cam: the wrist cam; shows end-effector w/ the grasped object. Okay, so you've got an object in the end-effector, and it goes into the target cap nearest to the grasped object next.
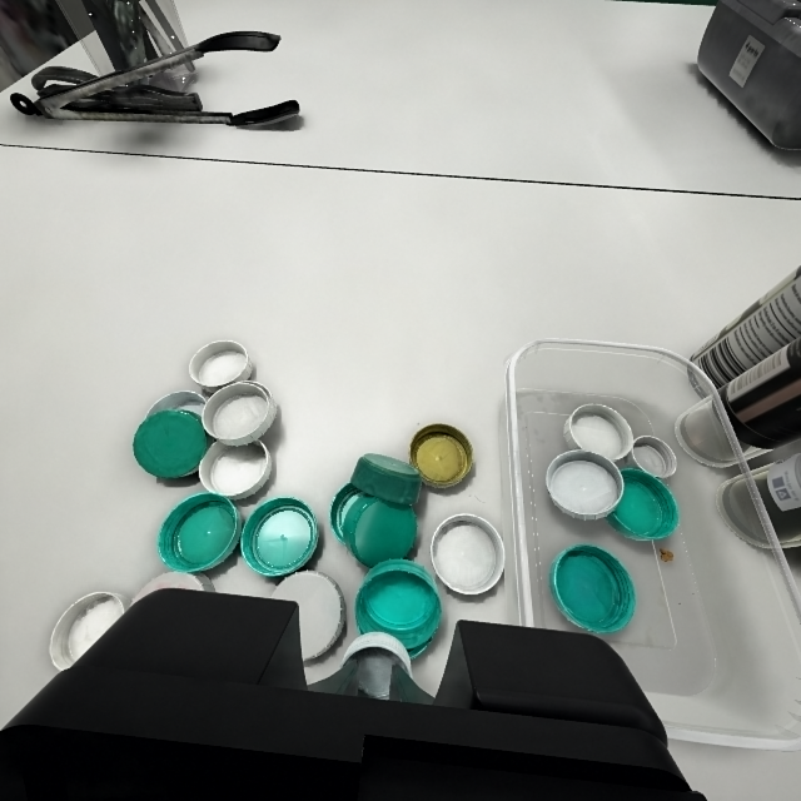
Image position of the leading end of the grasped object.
(377, 663)

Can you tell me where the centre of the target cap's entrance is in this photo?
(397, 610)

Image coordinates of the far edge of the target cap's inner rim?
(393, 648)

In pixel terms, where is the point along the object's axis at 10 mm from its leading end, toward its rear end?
(374, 683)

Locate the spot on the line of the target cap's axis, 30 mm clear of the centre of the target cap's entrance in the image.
(392, 666)

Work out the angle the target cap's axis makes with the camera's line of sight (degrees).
38 deg

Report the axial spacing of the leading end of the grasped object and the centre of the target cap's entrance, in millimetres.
27.3 mm

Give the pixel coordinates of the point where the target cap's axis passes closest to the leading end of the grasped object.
(393, 660)

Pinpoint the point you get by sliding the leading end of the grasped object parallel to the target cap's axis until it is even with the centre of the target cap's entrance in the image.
(384, 613)

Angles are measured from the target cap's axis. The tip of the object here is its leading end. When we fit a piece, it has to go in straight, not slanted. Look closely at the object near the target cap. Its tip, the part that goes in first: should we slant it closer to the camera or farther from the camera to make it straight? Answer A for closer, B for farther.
A

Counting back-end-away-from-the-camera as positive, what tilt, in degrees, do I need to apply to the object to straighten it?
8 degrees

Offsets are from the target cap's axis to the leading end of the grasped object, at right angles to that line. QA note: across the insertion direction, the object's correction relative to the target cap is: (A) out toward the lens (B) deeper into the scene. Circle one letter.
A

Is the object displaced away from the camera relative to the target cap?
Yes
